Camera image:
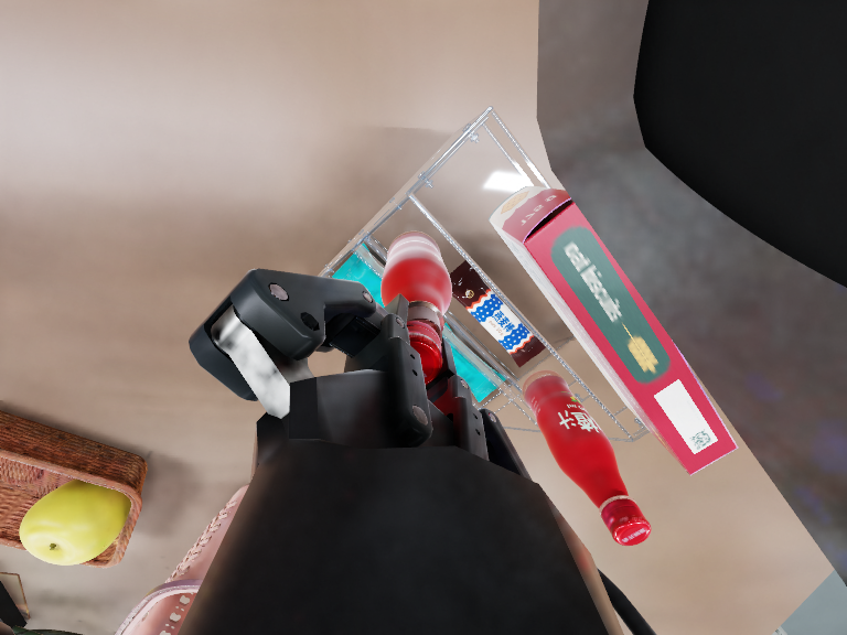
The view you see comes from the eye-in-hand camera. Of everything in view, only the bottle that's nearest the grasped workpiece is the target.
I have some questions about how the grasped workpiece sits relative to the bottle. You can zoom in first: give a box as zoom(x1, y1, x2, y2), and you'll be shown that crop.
zoom(350, 280, 470, 400)
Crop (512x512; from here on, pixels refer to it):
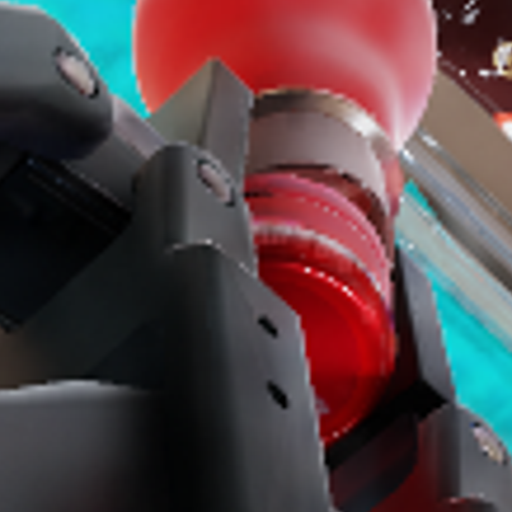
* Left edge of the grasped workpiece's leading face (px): (151, 283)
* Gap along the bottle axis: 7.4 mm
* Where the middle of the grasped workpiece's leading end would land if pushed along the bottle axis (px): (268, 250)
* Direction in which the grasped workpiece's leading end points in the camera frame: [-0.01, -0.39, 0.92]
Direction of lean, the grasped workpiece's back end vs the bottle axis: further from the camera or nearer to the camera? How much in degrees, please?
1° nearer
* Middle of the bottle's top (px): (299, 249)
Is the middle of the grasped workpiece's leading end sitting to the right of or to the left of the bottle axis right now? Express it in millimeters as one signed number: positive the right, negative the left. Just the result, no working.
-3.8
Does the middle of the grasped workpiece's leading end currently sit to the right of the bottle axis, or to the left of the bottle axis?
Left
